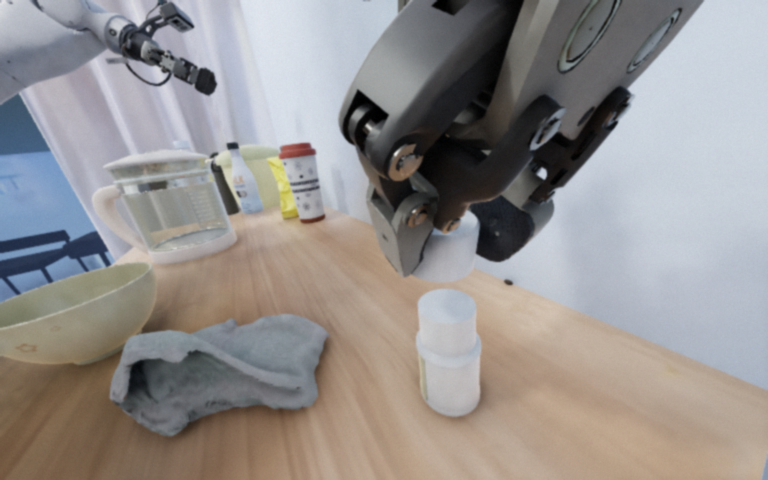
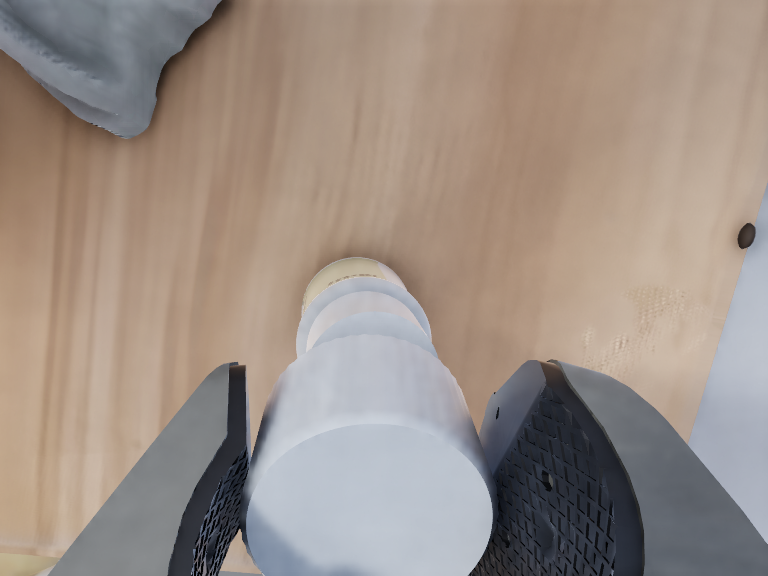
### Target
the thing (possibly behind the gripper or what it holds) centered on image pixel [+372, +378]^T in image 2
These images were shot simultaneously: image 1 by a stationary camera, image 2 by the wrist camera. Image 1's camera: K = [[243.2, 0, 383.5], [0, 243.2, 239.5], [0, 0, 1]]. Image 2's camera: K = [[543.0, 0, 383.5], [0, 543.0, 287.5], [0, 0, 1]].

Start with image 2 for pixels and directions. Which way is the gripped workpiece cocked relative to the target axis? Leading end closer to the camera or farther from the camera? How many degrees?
closer, 8.2°

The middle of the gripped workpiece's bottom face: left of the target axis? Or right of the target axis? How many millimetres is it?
left, 3 mm

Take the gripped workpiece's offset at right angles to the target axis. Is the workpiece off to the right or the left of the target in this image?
The left

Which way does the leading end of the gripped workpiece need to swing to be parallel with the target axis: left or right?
left

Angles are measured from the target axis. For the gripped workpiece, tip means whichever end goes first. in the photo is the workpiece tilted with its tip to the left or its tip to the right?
right

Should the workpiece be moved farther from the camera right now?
Yes

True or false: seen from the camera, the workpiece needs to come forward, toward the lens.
False

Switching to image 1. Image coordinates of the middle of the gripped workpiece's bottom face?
x=436, y=260

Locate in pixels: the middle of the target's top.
x=446, y=304

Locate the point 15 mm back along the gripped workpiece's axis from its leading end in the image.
x=438, y=234

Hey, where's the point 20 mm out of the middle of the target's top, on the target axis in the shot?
x=444, y=273

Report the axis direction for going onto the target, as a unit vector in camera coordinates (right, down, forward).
[0.12, 0.93, 0.35]

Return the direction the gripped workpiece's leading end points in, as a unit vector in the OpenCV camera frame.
[0.06, 0.87, 0.49]

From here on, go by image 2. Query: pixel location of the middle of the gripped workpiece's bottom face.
x=366, y=426

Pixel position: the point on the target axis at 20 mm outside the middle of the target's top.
x=381, y=414

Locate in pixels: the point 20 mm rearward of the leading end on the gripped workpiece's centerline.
x=369, y=507

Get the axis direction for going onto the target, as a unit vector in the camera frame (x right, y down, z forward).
[-0.11, -0.20, 0.97]

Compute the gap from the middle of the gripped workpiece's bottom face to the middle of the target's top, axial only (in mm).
29 mm

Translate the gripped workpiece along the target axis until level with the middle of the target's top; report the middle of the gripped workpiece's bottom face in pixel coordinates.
x=356, y=370

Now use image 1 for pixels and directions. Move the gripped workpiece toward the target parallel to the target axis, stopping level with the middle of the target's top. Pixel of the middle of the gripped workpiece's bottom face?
x=439, y=306

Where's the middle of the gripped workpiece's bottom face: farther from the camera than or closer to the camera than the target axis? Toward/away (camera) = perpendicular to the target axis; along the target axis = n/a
closer

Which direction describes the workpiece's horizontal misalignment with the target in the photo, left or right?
Left
